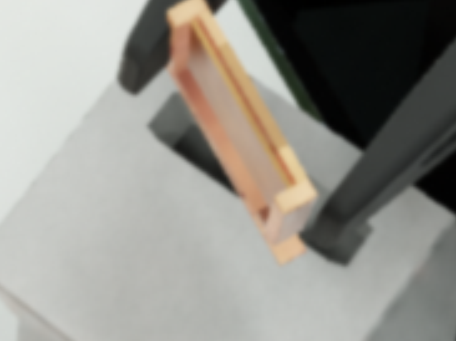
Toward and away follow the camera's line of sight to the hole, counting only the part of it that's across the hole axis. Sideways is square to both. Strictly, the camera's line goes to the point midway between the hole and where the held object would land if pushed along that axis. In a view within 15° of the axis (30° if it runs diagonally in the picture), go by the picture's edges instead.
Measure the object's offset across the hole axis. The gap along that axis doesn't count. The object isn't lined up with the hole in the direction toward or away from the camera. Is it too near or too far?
Too near
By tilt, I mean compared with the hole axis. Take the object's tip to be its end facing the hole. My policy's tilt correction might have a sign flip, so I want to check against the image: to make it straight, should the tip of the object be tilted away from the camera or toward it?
The tip should be tilted toward the camera.
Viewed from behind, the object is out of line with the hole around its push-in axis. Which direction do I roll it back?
Counterclockwise
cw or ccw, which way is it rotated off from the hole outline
cw
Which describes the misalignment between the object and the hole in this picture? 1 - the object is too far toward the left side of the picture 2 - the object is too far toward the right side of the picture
1
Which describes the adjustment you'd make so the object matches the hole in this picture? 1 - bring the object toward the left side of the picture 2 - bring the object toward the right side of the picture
2
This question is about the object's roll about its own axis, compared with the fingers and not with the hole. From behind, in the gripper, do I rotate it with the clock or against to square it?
against
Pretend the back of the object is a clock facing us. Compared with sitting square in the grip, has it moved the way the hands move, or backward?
It has moved the way the hands move, 22°.
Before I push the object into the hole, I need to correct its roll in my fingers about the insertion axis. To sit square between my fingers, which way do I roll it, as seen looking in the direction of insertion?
Counterclockwise
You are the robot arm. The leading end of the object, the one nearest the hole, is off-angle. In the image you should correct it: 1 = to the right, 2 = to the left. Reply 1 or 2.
1
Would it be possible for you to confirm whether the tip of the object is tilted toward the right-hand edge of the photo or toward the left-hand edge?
It is tilted toward the left-hand edge.
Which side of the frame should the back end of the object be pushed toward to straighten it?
Left
